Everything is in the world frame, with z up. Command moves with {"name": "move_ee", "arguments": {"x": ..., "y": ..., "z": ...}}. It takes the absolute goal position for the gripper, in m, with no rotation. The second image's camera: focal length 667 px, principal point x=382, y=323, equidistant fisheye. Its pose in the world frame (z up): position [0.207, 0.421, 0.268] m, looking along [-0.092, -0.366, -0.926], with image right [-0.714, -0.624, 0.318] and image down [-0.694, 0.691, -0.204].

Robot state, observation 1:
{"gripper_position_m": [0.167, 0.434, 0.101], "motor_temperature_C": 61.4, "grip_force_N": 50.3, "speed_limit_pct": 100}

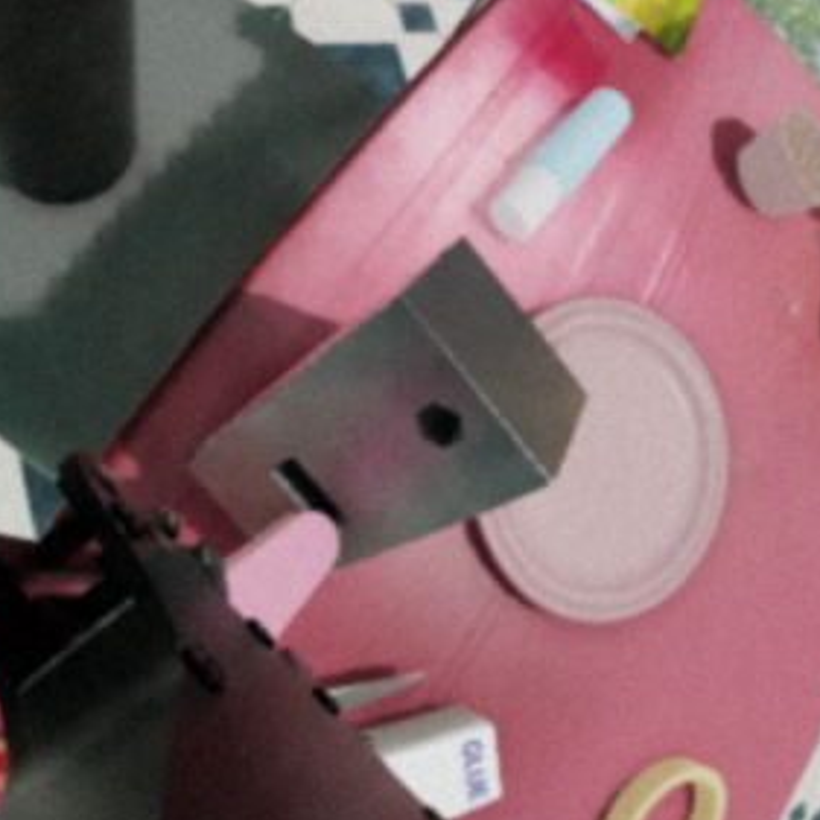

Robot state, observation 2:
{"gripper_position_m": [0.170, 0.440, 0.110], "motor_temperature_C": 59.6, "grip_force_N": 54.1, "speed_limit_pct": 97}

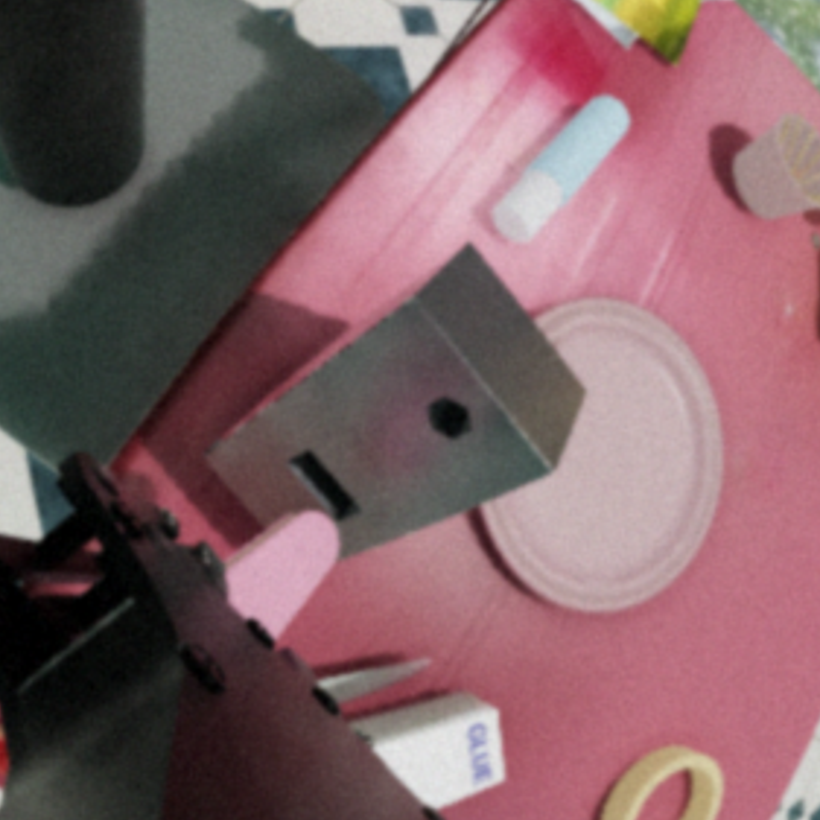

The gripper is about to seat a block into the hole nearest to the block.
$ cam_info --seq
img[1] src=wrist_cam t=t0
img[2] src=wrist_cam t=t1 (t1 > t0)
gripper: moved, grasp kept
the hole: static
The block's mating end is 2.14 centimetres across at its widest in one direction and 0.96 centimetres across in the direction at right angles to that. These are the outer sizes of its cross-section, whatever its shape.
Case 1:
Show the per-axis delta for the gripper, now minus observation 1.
[0.003, 0.006, 0.009]
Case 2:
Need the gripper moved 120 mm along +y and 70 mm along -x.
{"name": "move_ee", "arguments": {"x": 0.100, "y": 0.560, "z": 0.110}}
